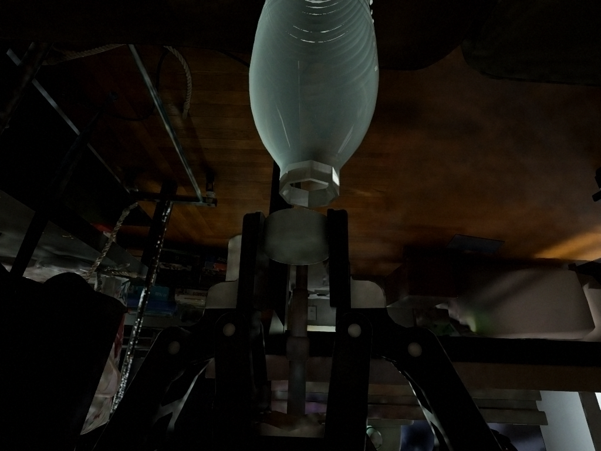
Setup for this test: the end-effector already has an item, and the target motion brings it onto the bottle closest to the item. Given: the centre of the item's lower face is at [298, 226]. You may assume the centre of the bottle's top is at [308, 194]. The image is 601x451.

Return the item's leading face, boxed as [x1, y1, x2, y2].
[263, 207, 333, 242]
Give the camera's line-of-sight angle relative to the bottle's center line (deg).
59.9 deg
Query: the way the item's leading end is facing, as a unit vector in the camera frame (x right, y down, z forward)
[0.04, -0.87, 0.49]
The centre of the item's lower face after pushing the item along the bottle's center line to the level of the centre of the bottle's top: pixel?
[299, 204]
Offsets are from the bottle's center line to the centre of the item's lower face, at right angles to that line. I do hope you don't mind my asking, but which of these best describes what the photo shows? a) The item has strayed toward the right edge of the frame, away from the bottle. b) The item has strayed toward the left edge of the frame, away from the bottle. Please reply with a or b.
b
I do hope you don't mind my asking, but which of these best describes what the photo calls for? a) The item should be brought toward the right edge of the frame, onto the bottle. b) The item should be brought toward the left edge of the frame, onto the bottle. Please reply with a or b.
a
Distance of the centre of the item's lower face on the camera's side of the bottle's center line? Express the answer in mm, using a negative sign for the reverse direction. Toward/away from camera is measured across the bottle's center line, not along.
-8.7
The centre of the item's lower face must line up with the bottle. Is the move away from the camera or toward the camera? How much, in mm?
toward, 8.7 mm
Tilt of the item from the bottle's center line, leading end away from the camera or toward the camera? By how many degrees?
away, 5.0 deg
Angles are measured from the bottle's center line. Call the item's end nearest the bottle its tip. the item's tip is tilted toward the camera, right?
no
